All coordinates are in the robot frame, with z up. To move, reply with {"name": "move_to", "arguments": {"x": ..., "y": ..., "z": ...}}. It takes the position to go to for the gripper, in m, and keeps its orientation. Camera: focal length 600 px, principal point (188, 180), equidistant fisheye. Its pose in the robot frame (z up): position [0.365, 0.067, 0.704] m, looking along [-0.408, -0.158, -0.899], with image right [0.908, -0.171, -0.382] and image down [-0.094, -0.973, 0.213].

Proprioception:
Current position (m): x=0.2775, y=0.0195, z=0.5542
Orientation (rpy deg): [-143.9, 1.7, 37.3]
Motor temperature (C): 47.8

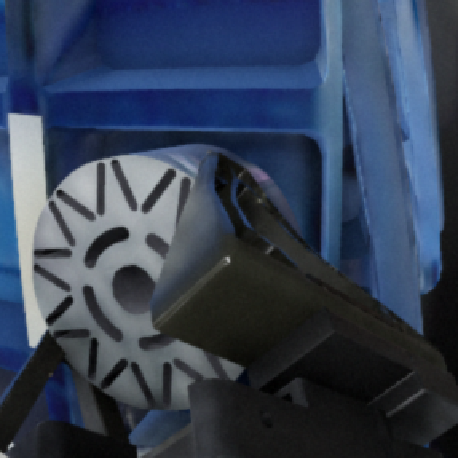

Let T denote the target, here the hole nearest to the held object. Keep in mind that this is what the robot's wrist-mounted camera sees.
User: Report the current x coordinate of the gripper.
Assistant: 0.2775
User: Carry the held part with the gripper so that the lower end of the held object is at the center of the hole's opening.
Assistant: {"name": "move_to", "arguments": {"x": 0.2650, "y": 0.0133, "z": 0.5463}}
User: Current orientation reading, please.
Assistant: [-143.9, 1.7, 37.3]
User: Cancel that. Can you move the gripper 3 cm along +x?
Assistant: {"name": "move_to", "arguments": {"x": 0.3075, "y": 0.0195, "z": 0.5542}}
